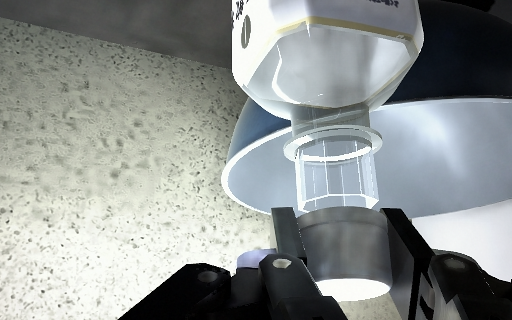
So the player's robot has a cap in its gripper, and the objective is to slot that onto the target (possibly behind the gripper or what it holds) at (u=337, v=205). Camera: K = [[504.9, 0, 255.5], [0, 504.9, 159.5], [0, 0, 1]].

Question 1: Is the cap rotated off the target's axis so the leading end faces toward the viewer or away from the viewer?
Away
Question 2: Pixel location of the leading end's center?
(337, 224)
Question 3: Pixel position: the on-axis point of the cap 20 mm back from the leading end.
(343, 285)
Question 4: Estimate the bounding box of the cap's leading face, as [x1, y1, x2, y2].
[289, 205, 387, 241]
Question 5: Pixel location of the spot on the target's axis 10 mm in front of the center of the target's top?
(339, 235)
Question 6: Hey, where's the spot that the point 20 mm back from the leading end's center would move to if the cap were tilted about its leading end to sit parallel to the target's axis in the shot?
(343, 287)
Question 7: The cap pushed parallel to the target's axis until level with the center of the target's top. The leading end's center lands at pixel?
(336, 208)
